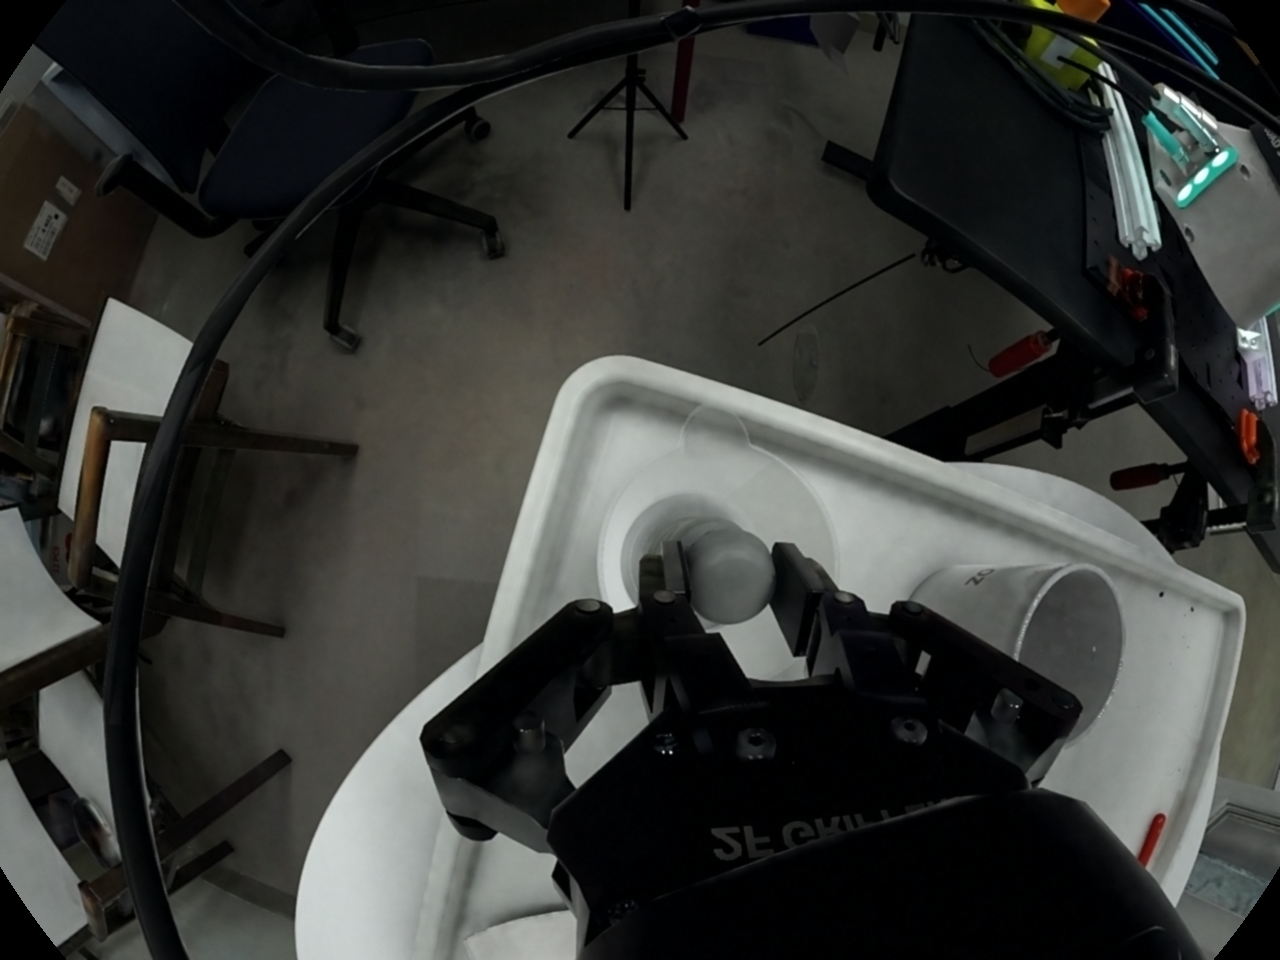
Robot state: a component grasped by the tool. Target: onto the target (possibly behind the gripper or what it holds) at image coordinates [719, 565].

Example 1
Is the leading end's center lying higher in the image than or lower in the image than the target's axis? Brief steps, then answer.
Leading end at (727, 572), target at (719, 565)
Gap along the axis ≈ 10.5 mm
Pushed straight on, it lands at (720, 571)
Its miss has a component of 6.5 px down in the image
Scale that way ≈ 2.87 px/mm
Offset = 6.5 / 2.87 = 2.3 mm
Answer: lower
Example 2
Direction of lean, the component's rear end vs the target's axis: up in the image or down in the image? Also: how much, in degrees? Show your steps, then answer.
Leading end at (727, 572)
10 mm back along its center line: (732, 586)
If it were straight, that would be at (733, 573)
The difference has a component of 13.2 px down in the image
At about 3.22 px/mm, that's 13.2 / 3.22 = 4.1 mm
Its rear end leans asin(4.1 / 10) = 24° that way, so its leading end points up in the image
Answer: 24° down
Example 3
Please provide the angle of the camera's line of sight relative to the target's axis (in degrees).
11
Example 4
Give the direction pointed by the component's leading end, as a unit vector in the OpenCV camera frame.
[0.00, -0.27, 0.96]
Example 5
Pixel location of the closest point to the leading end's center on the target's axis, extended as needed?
(725, 565)
